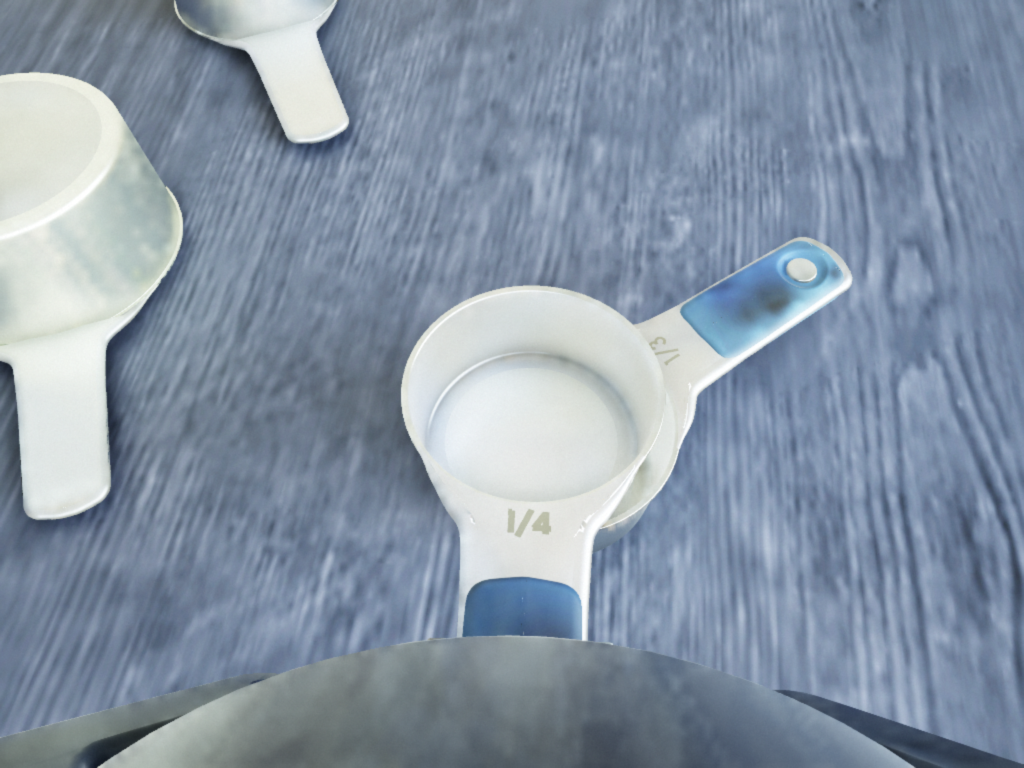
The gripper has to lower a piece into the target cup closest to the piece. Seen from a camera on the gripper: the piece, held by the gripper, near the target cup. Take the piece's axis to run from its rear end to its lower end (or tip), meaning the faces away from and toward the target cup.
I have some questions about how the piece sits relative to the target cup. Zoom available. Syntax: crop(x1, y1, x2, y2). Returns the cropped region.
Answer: crop(320, 278, 810, 768)
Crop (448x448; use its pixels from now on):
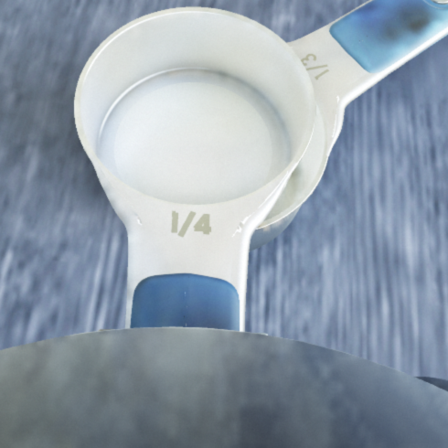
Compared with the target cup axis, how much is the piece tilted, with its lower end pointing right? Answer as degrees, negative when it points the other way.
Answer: -1.0
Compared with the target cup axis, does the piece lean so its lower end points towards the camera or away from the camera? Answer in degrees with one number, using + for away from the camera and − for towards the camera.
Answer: -1.3
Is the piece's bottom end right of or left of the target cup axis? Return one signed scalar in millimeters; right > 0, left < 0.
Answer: -7.1
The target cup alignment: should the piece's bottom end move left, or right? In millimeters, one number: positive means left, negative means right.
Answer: -7.1
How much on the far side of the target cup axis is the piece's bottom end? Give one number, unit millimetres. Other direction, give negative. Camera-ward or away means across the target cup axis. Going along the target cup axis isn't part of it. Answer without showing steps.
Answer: -12.7
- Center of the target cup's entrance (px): [218, 130]
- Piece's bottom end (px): [193, 148]
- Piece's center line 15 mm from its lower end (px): [194, 120]
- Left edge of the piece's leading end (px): [94, 144]
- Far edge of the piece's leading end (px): [196, 68]
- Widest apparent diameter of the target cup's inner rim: 212 px
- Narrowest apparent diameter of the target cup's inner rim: 183 px
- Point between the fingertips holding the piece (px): [182, 378]
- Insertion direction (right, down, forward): [0.02, 0.53, 0.85]
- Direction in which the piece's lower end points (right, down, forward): [0.00, 0.55, 0.84]
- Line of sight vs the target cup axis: 29.6 deg
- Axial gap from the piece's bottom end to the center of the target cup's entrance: 11.4 mm
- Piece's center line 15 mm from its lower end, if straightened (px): [193, 121]
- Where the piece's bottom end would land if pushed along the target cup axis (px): [192, 167]
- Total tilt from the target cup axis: 1.6 deg
